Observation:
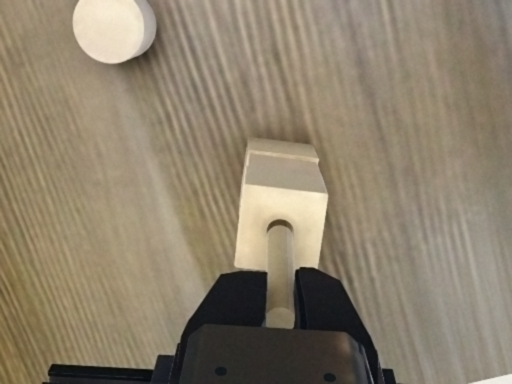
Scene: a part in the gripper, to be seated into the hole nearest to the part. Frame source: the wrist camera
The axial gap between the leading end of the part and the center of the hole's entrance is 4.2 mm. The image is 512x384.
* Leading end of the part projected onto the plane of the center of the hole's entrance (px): [279, 231]
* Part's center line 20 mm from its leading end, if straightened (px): [281, 259]
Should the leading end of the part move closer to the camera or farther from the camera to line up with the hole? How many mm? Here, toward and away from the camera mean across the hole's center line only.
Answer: 0.3 mm farther
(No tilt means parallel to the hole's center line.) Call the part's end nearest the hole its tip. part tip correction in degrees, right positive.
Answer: -3
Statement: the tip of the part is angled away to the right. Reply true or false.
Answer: true
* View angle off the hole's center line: 21 deg
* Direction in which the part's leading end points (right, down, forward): [0.03, -0.42, 0.91]
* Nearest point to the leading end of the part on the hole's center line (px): [280, 236]
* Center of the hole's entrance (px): [280, 232]
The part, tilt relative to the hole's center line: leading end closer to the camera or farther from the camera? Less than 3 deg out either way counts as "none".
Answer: Closer
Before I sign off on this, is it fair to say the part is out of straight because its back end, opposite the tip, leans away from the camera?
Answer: Yes
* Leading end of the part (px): [279, 236]
